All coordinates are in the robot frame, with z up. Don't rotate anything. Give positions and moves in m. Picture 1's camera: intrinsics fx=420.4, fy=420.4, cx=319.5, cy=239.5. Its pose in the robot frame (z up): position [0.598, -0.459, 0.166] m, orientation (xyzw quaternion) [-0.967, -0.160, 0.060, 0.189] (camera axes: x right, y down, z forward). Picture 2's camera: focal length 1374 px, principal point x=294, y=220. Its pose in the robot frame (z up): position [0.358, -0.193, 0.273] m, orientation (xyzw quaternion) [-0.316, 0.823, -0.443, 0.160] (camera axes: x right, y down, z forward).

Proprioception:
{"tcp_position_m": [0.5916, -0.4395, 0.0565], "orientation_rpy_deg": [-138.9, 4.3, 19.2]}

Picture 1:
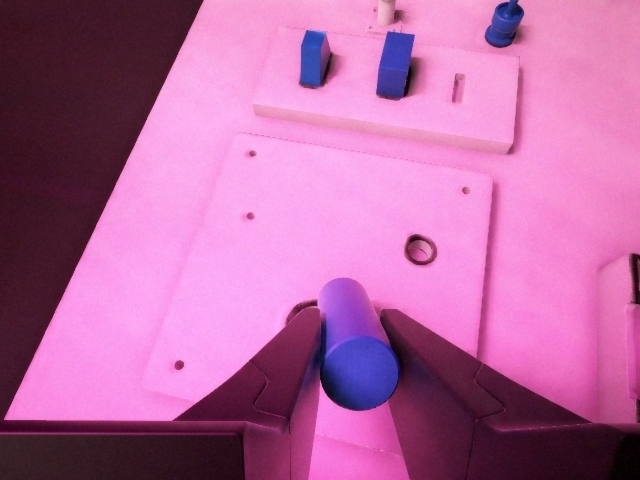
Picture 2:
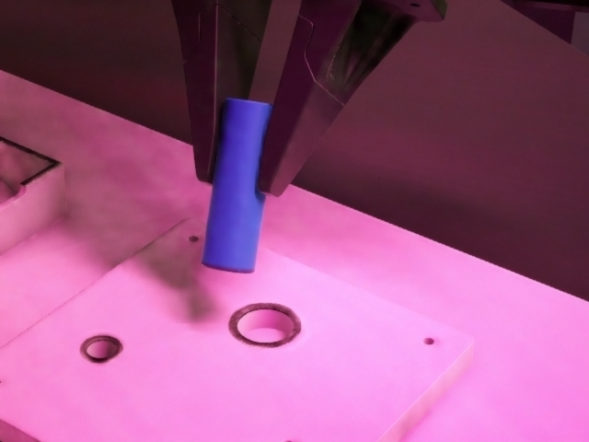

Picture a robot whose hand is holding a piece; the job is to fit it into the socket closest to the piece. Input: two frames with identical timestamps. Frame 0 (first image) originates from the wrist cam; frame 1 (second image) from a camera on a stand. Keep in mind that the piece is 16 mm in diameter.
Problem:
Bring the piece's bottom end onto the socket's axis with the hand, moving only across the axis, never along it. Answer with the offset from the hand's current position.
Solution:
[-0.0082, -0.0076, 0.0000]
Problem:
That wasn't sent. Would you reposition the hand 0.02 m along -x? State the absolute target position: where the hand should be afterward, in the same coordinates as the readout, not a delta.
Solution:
[0.5716, -0.4395, 0.0565]
